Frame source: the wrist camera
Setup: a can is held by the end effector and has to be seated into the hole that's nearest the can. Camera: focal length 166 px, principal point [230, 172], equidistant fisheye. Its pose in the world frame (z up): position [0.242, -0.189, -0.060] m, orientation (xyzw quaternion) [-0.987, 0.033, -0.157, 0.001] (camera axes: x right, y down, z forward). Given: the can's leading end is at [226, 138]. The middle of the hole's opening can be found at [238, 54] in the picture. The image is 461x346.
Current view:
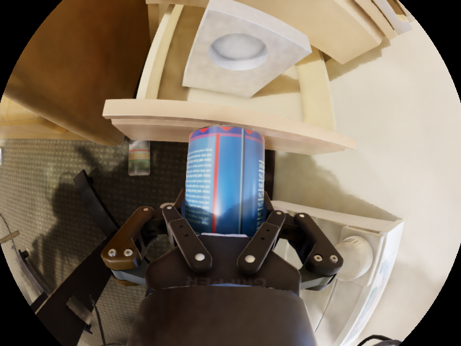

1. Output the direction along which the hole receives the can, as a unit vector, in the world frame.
[0.10, 1.00, 0.00]
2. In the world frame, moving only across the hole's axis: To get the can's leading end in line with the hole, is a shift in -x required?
no
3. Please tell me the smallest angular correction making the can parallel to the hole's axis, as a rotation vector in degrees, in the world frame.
[4, 0, 2]
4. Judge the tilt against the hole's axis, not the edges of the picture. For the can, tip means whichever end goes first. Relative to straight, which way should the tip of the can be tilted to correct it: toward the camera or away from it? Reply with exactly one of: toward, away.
toward
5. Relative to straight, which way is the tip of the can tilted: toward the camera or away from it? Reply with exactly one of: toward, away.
away
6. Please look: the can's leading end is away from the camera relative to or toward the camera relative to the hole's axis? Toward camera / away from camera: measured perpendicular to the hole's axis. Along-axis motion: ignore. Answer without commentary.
toward
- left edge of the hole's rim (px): [208, 54]
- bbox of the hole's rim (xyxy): [208, 33, 268, 70]
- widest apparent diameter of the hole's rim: 60 px
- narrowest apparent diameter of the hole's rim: 37 px
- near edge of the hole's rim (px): [239, 33]
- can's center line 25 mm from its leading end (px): [225, 163]
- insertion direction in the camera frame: [0.03, -1.00, 0.02]
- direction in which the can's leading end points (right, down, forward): [0.04, -0.99, 0.10]
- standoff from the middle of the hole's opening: 113.2 mm
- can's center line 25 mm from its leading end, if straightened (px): [226, 163]
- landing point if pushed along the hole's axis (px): [230, 51]
